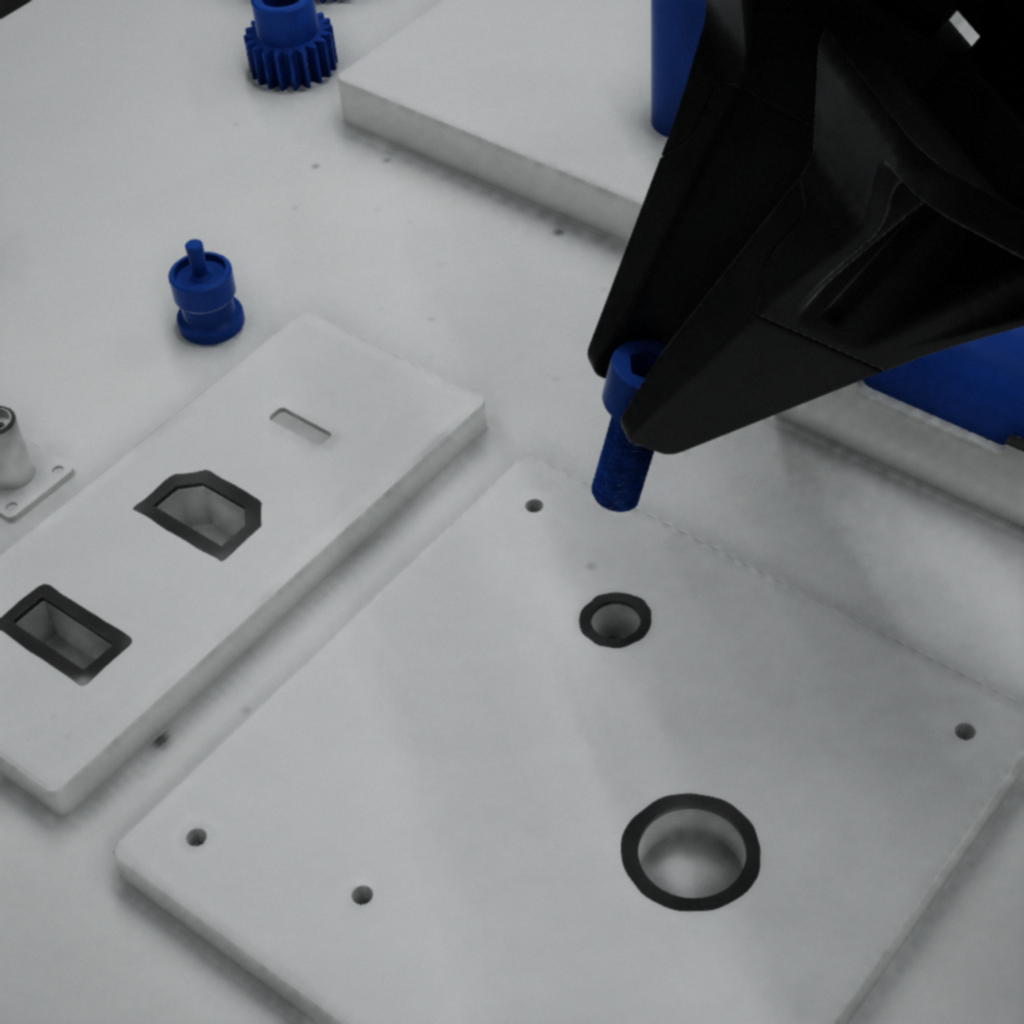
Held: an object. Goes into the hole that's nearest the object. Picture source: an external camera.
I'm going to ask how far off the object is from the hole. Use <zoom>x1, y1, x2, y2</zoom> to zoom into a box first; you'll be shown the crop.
<zoom>500, 400, 780, 680</zoom>
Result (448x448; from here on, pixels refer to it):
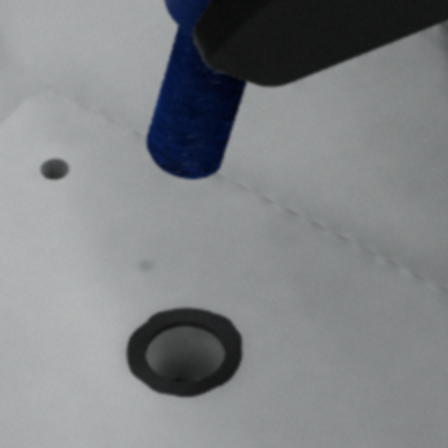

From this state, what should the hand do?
Tilt the object's top 12° left and 2° to the near side, pivoting on its leading end. Shift the object 2.7 mm to the near side. Then push it straight in.
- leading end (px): [183, 151]
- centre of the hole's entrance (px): [185, 351]
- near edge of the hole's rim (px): [186, 382]
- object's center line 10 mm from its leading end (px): [203, 82]
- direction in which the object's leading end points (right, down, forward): [-0.16, 0.70, 0.69]
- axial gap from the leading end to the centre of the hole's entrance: 29.2 mm
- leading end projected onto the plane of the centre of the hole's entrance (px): [188, 332]
